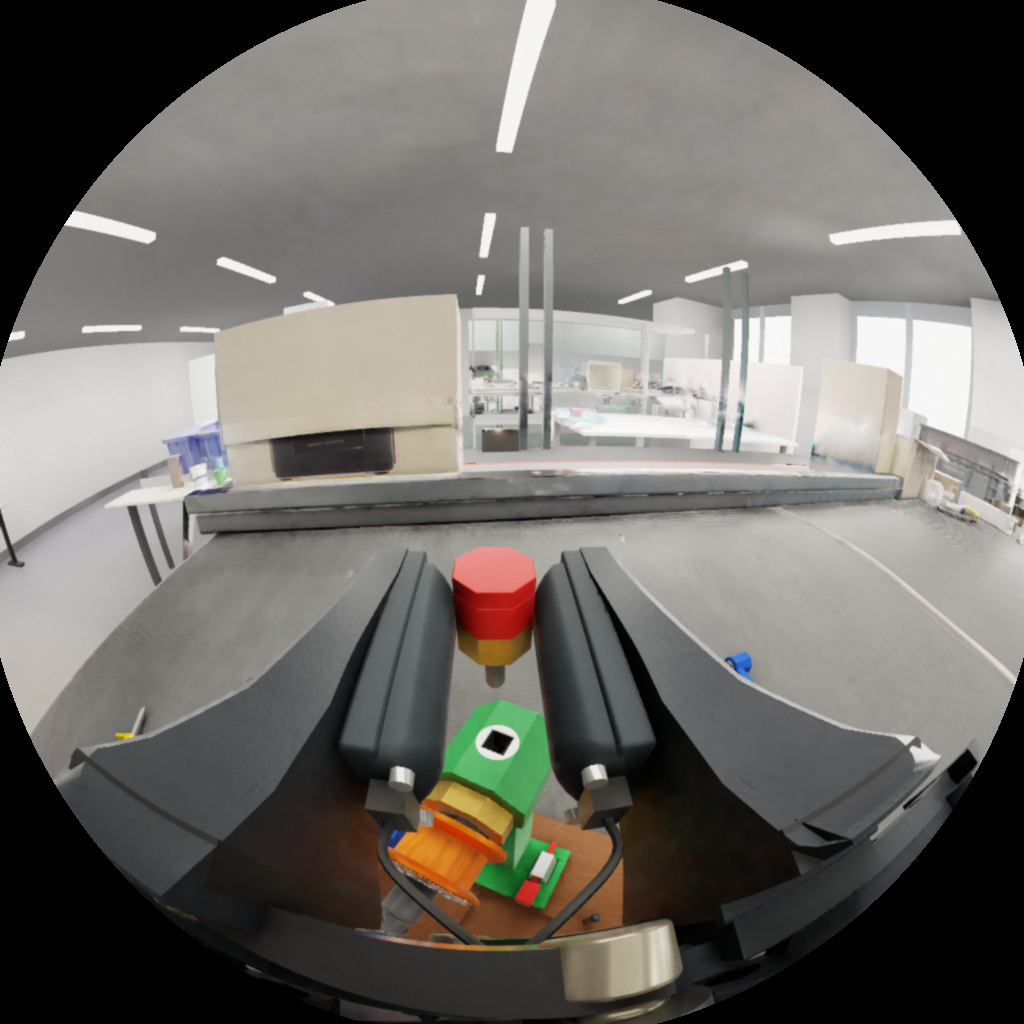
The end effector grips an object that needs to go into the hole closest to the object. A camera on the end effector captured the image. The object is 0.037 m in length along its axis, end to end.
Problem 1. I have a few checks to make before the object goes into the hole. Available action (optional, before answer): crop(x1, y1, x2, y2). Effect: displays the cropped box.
crop(340, 580, 560, 800)
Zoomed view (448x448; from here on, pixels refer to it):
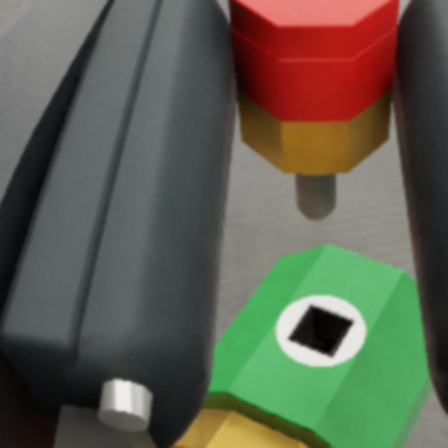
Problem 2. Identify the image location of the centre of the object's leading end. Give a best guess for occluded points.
(316, 211)
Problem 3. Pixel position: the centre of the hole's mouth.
(321, 329)
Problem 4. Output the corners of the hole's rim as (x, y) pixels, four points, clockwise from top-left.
(311, 305), (351, 321), (331, 354), (290, 338)
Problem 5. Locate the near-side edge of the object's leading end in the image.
(316, 225)
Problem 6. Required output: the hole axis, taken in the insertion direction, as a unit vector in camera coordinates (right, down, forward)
[0.00, 0.93, 0.38]
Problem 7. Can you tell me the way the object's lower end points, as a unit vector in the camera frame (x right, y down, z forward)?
[-0.02, 0.90, 0.43]
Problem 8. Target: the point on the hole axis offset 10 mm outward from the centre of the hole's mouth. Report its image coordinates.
(319, 293)
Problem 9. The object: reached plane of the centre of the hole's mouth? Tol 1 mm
no
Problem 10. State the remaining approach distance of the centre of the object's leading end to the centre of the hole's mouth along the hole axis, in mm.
24.6 mm
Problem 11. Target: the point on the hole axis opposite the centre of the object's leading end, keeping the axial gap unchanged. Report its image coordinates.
(316, 228)
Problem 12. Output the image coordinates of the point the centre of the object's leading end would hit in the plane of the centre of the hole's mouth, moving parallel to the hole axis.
(320, 314)
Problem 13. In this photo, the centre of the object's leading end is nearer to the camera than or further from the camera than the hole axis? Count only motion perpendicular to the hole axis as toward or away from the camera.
further
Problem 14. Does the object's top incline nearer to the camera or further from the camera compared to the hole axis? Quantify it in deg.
3.7 deg nearer
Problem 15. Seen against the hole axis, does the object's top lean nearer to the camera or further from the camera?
nearer
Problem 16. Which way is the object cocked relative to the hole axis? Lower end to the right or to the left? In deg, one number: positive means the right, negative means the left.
-0.7
